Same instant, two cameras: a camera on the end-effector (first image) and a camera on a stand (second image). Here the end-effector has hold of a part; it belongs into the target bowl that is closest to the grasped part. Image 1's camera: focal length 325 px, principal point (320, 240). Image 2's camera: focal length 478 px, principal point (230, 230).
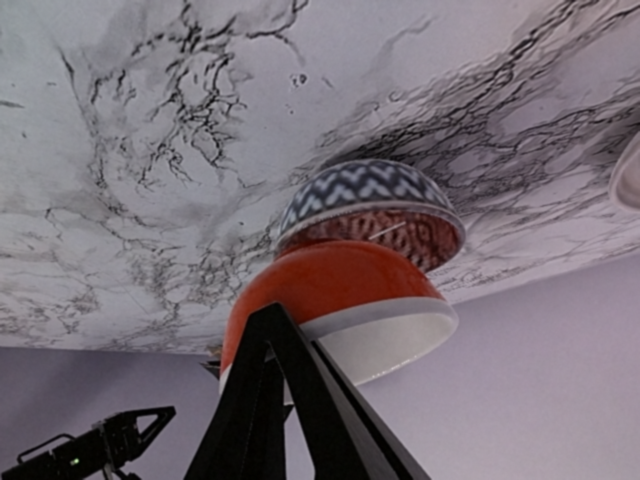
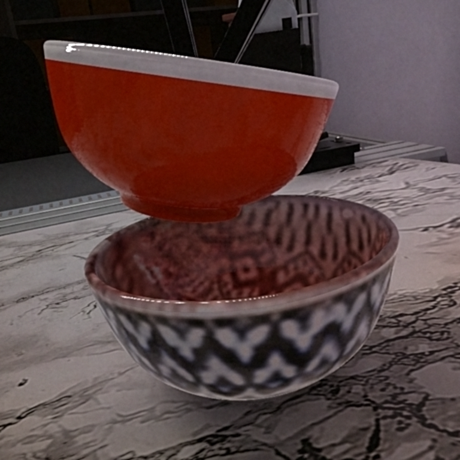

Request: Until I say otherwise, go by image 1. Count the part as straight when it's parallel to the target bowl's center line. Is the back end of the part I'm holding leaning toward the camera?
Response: Yes.
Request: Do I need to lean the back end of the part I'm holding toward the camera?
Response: No.
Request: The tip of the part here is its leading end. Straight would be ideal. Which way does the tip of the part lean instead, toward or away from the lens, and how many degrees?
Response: Away from the lens, 7°
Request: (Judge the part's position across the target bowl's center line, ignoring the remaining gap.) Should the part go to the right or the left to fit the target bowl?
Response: It should go to the right.
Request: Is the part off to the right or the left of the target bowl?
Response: It's off to the left.
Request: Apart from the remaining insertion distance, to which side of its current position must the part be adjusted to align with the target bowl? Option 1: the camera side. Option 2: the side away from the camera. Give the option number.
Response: 2
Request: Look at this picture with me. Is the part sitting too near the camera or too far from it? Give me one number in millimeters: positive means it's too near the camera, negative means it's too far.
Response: +16.0 mm
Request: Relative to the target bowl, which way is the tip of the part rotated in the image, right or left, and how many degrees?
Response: Left, 13 degrees
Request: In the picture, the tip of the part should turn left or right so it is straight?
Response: right
